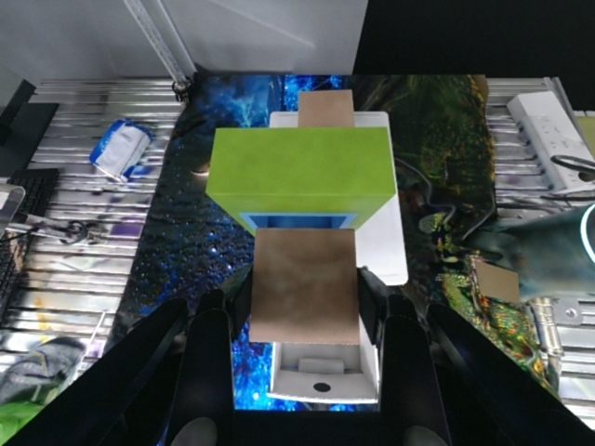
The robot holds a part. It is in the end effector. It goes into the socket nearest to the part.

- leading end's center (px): [304, 235]
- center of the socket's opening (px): [298, 229]
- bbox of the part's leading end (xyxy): [255, 227, 355, 240]
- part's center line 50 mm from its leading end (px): [303, 310]
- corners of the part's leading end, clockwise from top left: [255, 227], [355, 228], [336, 240], [271, 240]
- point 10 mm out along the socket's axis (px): [298, 242]
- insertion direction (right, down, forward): [0.02, -0.96, 0.28]
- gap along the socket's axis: 5.4 mm
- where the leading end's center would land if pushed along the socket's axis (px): [304, 228]
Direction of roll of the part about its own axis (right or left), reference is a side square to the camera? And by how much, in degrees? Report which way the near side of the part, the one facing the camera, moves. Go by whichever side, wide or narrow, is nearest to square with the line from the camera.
right, 1°
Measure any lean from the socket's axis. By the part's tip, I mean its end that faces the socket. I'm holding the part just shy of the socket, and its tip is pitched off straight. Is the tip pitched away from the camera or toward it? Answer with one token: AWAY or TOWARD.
TOWARD
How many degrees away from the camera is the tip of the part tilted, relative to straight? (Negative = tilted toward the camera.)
-5°
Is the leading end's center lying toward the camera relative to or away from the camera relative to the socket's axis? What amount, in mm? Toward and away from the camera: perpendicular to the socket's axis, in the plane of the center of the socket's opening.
Unclear from this view: probably between 9.0 mm toward and 4.0 mm away. I'd look again from closer, or from another side.
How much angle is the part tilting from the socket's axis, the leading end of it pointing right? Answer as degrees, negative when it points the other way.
0
